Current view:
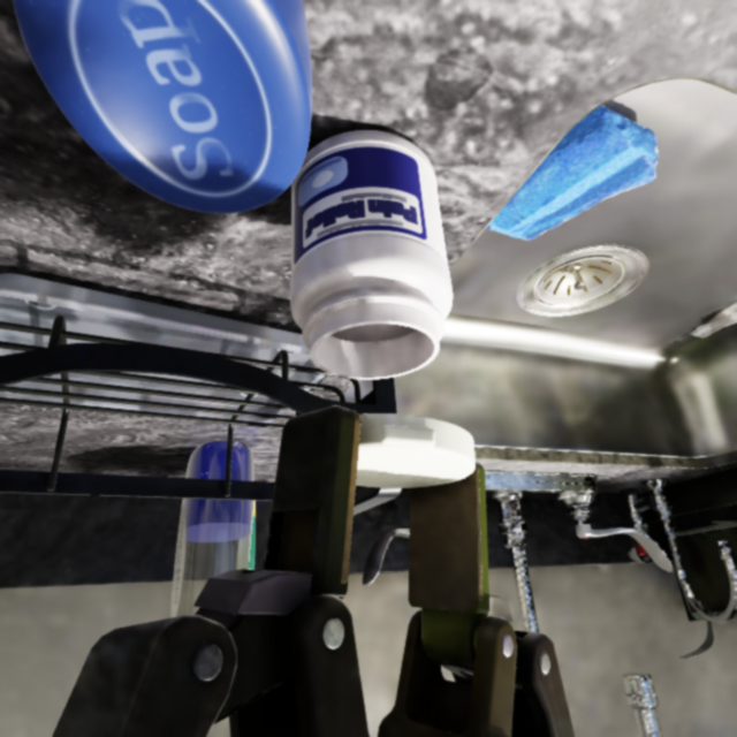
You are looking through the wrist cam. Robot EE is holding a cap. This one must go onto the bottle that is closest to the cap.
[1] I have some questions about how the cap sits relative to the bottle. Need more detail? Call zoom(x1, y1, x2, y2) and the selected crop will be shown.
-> zoom(260, 250, 510, 500)
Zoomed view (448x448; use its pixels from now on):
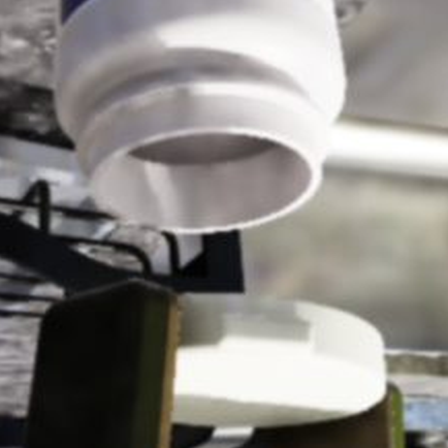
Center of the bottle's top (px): (205, 186)
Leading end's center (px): (229, 343)
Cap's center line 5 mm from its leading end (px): (228, 377)
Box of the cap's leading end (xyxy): [78, 291, 381, 381]
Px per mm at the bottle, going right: 6.2
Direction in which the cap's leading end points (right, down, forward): [0.03, -0.91, 0.41]
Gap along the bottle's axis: 27.5 mm
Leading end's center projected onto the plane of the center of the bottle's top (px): (216, 172)
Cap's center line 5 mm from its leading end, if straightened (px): (231, 377)

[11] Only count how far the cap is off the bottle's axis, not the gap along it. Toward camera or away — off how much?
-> 4.4 mm toward the camera.

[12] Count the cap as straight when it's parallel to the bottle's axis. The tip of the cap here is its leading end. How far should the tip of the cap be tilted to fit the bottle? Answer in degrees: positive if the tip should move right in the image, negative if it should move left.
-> -5°
